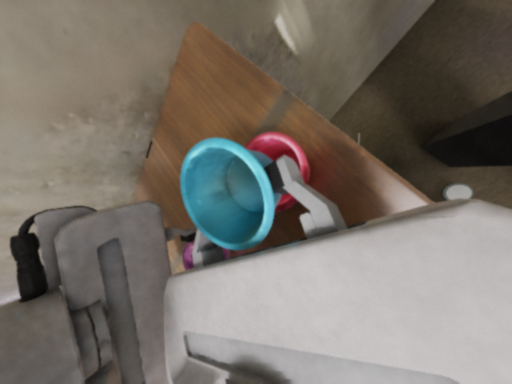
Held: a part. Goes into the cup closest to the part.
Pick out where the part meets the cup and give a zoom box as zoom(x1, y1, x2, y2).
zoom(200, 80, 340, 220)
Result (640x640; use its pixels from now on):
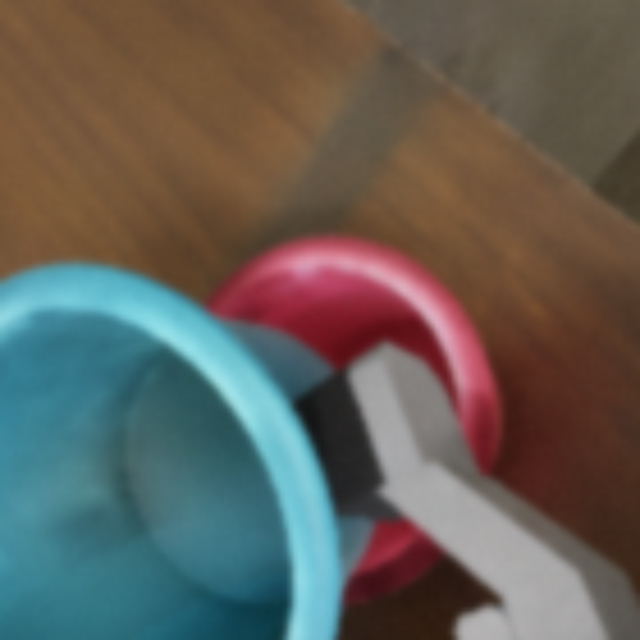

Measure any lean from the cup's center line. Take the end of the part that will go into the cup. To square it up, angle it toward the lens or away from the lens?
Toward the lens

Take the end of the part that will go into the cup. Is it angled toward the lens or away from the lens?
Away from the lens

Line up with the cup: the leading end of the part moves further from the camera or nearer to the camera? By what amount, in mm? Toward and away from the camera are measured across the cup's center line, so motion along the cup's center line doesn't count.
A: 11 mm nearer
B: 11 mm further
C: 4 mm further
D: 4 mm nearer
A

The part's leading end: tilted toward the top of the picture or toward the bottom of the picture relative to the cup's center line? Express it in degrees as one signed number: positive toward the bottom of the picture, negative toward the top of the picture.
-9

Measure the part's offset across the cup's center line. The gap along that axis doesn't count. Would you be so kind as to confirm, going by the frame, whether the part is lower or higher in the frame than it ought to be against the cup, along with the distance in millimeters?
Lower, 8 mm

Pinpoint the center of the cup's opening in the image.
(304, 427)

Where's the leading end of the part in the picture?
(243, 472)

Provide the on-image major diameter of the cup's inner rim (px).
315 px

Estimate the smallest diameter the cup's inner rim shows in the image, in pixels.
274 px

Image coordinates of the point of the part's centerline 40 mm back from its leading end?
(111, 533)

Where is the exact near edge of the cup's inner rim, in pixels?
(459, 411)

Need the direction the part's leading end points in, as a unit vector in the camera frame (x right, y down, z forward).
[0.47, -0.27, 0.84]

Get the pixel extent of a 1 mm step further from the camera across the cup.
4.6

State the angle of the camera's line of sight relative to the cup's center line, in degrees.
29°

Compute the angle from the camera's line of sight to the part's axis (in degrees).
32°

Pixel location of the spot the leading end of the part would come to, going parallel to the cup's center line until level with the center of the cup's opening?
(260, 470)

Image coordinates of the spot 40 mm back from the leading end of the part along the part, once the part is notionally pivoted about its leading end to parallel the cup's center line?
(93, 491)

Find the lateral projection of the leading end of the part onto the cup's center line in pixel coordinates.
(287, 427)
